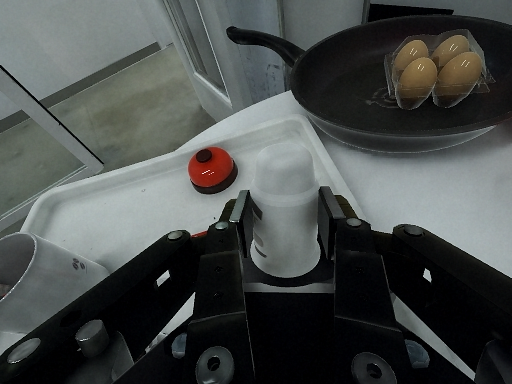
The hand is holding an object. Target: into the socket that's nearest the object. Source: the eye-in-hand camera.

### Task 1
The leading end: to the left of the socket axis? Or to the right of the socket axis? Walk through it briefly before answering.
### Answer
Leading end at (284, 249), socket at (309, 254)
Gap along the axis ≈ 12.4 mm
Pushed straight in, it lands at (284, 262)
Its miss has a component of 24.2 px to the left
Scale that way ≈ 1.44 px/mm
Offset = 24.2 / 1.44 = 16.8 mm
Final answer: Left
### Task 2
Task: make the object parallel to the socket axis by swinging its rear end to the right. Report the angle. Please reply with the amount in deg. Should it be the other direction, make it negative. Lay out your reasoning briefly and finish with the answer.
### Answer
Leading end at (284, 249)
50 mm back along its center line: (284, 183)
If it were straight, that would be at (285, 184)
The difference has a component of 1.8 px to the left
At about 1.8 px/mm, that's 1.8 / 1.8 = 1.0 mm
Its rear end leans asin(1.0 / 50) = 1° that way, so its leading end points to the right
Final answer: +1
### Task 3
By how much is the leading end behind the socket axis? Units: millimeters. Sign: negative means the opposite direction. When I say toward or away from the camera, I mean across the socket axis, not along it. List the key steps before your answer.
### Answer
Leading end at (284, 249), socket at (309, 254)
Gap along the axis ≈ 12.4 mm
Pushed straight in, it lands at (284, 262)
Its miss has a component of 10.5 px toward the viewer
Scale that way ≈ 1.08 px/mm
Offset = 10.5 / 1.08 = 9.7 mm
Final answer: -9.7
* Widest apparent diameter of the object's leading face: 70 px
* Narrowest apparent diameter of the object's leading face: 50 px
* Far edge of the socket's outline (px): (309, 232)
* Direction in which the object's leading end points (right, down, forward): [0.07, 0.86, 0.51]
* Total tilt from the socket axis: 2°
